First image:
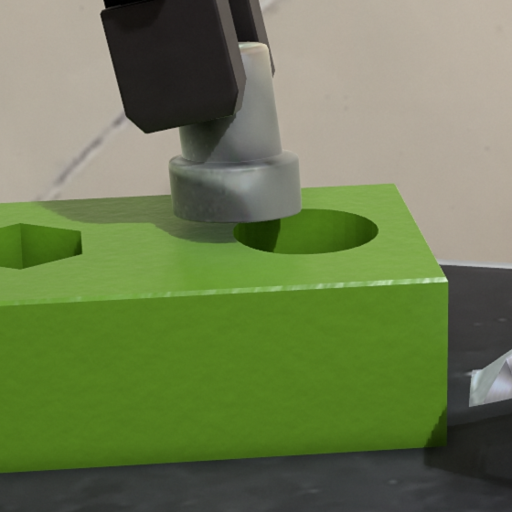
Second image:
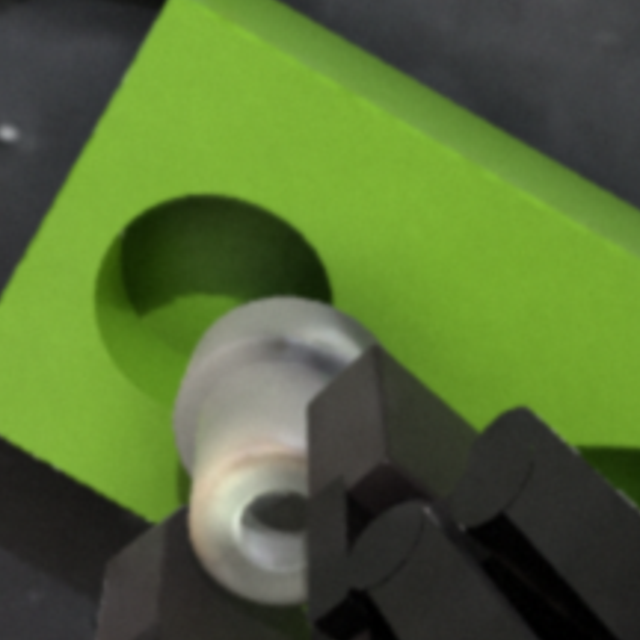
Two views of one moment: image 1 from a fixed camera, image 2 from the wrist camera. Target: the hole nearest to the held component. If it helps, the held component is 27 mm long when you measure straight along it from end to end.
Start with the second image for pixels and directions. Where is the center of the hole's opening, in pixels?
[212, 308]
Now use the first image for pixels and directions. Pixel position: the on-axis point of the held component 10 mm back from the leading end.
[234, 150]
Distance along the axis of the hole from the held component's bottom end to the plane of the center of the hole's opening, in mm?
2.8 mm
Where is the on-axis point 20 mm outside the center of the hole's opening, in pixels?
[303, 109]
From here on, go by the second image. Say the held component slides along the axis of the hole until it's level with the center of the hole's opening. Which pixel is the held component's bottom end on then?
[296, 383]
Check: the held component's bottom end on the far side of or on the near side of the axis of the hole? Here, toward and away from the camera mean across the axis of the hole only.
far side
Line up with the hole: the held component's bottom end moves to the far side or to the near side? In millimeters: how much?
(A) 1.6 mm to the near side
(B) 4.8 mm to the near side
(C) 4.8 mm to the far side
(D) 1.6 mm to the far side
B
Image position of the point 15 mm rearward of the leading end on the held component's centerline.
[270, 467]
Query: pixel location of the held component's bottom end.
[294, 392]
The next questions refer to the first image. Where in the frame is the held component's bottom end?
[237, 212]
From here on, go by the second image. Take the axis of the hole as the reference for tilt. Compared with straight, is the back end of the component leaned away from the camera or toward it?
Away from the camera
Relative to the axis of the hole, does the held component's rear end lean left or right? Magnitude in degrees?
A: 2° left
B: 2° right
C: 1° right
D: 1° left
A
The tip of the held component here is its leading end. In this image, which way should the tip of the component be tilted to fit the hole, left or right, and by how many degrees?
Left, 2 degrees
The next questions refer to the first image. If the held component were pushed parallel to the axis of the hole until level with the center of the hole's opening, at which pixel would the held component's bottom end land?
[237, 229]
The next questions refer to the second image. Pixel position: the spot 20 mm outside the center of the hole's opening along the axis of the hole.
[187, 373]
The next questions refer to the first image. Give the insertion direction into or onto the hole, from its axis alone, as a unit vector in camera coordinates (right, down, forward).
[0.02, 0.94, 0.33]
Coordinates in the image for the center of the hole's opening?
[305, 230]
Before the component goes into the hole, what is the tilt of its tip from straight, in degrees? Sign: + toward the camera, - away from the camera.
+8°
